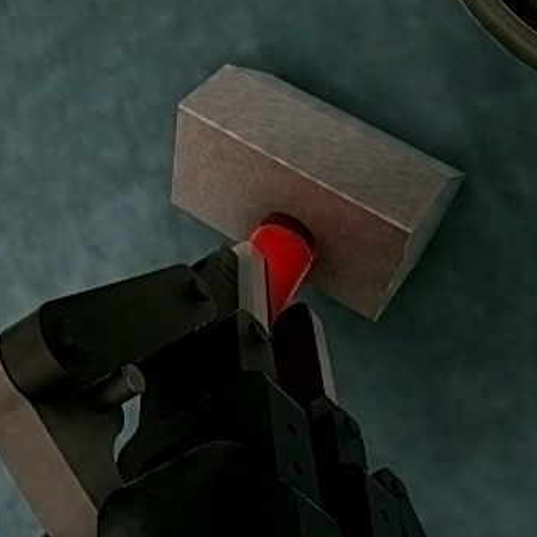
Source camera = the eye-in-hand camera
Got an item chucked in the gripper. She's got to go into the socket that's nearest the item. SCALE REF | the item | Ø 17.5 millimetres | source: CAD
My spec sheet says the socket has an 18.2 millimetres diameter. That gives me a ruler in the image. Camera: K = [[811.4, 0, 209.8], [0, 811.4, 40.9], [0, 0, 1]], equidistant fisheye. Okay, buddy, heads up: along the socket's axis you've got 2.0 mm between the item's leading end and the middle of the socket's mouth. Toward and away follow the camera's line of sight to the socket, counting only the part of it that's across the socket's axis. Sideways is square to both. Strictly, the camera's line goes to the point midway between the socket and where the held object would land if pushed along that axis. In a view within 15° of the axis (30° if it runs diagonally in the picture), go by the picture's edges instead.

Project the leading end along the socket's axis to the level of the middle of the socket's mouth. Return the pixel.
(287, 242)

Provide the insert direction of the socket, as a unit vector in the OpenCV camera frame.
[0.58, -0.45, 0.68]

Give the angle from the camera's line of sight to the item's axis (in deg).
52.7

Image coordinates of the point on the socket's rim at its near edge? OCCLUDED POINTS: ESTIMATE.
(302, 222)

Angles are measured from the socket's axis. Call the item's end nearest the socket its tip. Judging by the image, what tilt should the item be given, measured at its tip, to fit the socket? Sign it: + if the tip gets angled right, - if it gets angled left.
6.0°

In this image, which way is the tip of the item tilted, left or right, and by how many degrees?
Left, 6.0 degrees

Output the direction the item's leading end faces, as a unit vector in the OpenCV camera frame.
[0.49, -0.50, 0.71]

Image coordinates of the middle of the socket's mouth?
(288, 238)

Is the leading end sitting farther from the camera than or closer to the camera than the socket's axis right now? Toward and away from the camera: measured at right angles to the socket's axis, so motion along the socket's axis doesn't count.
farther

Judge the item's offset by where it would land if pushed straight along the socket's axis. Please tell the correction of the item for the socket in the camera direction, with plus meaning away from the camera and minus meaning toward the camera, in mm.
-2 mm

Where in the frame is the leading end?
(283, 246)

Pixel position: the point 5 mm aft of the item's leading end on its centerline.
(275, 259)

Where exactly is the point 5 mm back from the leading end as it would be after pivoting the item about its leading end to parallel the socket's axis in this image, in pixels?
(274, 258)
